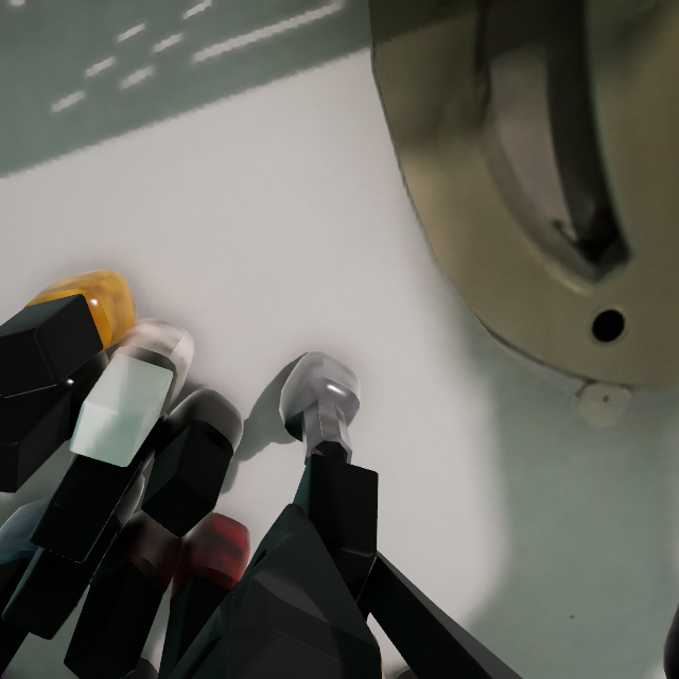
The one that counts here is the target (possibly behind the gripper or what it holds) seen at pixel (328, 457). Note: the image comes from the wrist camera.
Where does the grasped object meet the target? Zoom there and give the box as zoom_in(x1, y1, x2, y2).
zoom_in(230, 390, 430, 590)
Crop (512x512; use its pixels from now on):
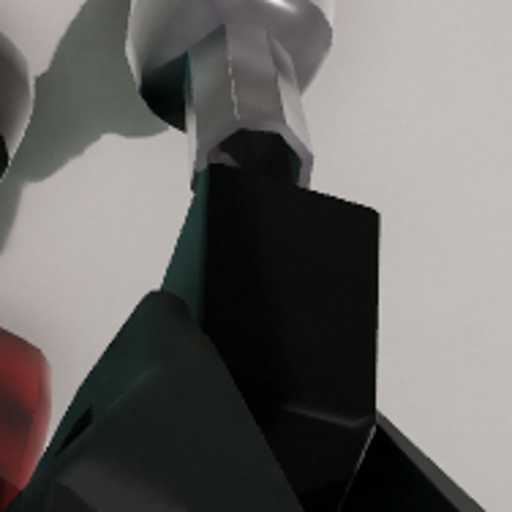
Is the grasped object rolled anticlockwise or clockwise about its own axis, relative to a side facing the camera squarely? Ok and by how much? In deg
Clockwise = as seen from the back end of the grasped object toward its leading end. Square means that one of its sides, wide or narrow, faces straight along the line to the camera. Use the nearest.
Clockwise, 17 degrees
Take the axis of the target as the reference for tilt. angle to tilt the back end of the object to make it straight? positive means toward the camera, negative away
+2°
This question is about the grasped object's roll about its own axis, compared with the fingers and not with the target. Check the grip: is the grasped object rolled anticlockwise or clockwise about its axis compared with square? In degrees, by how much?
Anticlockwise, 15 degrees
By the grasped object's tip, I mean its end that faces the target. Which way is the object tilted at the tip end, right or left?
Right
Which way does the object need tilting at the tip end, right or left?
Left
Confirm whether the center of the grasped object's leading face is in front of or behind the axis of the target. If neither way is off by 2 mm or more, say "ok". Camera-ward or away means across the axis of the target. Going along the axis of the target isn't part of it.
ok
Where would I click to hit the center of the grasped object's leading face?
(267, 261)
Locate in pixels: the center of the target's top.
(252, 173)
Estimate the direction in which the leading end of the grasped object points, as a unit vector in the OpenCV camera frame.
[0.01, -0.34, 0.94]
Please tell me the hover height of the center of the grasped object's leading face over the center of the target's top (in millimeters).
20 mm
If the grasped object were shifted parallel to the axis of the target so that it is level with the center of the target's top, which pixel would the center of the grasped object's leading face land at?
(253, 169)
